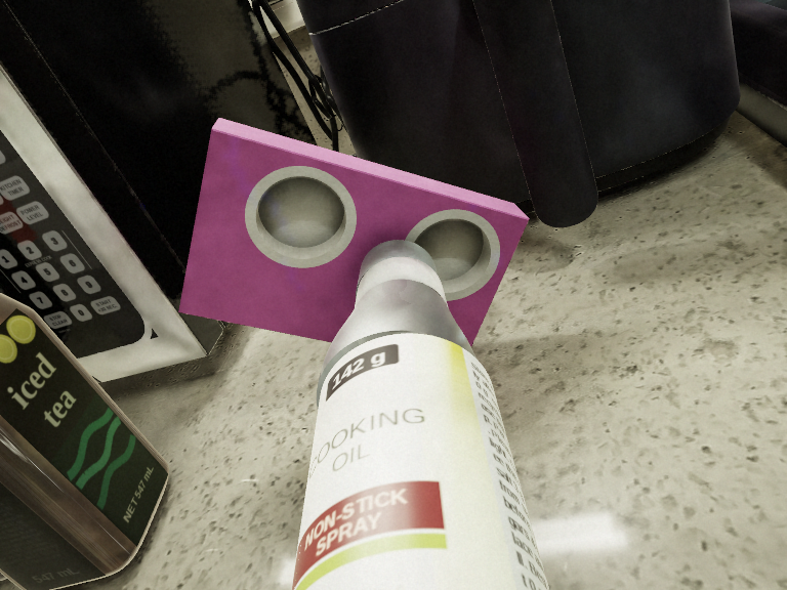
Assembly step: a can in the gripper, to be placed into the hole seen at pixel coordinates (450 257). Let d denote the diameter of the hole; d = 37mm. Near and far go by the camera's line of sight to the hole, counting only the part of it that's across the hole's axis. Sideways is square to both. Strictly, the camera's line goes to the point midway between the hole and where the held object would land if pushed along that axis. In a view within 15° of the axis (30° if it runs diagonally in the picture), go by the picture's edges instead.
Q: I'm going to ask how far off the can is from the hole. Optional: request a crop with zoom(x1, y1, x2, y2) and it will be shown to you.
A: zoom(220, 130, 580, 490)
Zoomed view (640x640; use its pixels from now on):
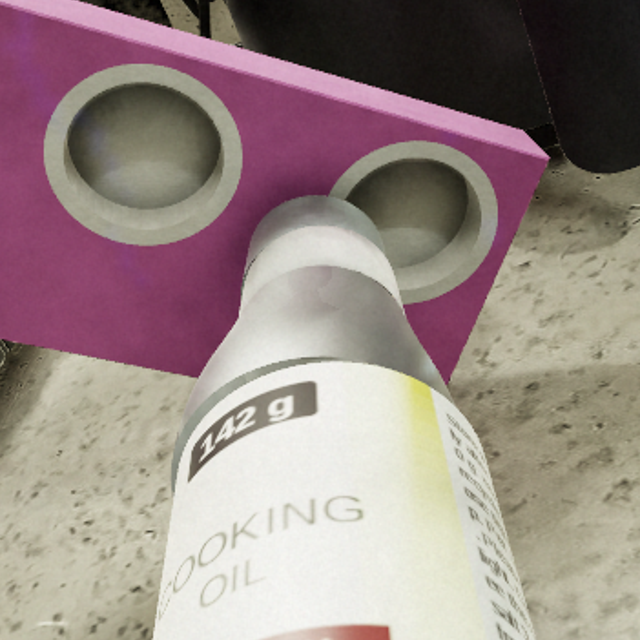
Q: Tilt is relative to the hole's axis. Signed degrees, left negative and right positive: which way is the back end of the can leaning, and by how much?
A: -6.3°
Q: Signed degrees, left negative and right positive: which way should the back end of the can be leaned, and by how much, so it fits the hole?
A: +6.3°
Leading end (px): [316, 254]
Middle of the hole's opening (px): [409, 225]
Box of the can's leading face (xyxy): [248, 193, 382, 311]
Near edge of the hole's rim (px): [384, 163]
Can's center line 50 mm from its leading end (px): [322, 363]
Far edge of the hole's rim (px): [433, 284]
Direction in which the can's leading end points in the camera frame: [-0.02, -0.48, 0.88]
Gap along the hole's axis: 2.0 mm
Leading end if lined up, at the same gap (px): [411, 229]
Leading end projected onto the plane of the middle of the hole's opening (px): [314, 250]
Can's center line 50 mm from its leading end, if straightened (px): [350, 361]
